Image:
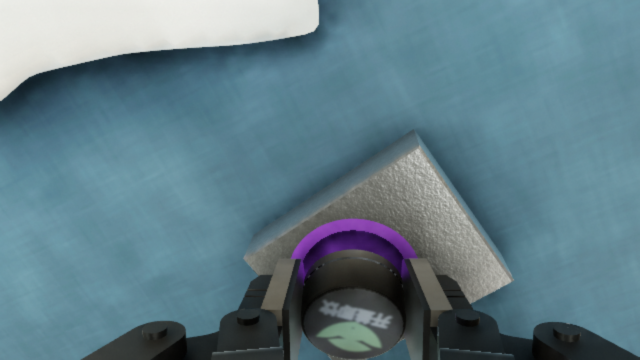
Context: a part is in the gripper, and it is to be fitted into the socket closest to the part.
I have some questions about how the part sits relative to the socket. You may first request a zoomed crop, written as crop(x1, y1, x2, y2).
crop(250, 160, 450, 360)
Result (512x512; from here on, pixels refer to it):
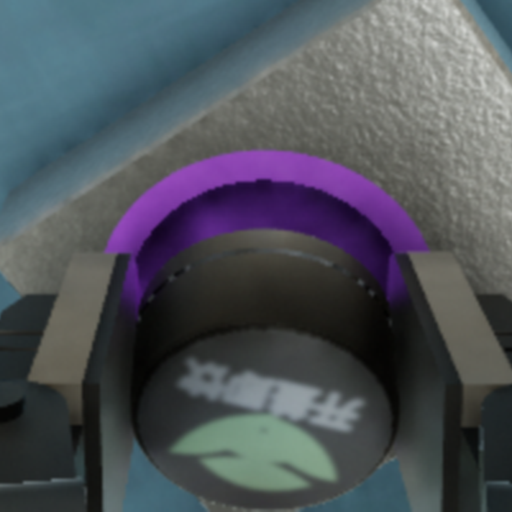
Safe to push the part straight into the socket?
Not yet. Swing the part's rear end 10 deg to the near side, pivoting on its leading end. Then slide it straight in.
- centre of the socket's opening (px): (266,304)
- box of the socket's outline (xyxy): [128, 181, 406, 419]
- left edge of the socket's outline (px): (128,298)
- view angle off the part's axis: 43 deg
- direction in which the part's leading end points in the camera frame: [0.06, -0.52, 0.86]
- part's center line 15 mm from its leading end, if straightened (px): (261,405)
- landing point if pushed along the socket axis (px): (264,304)
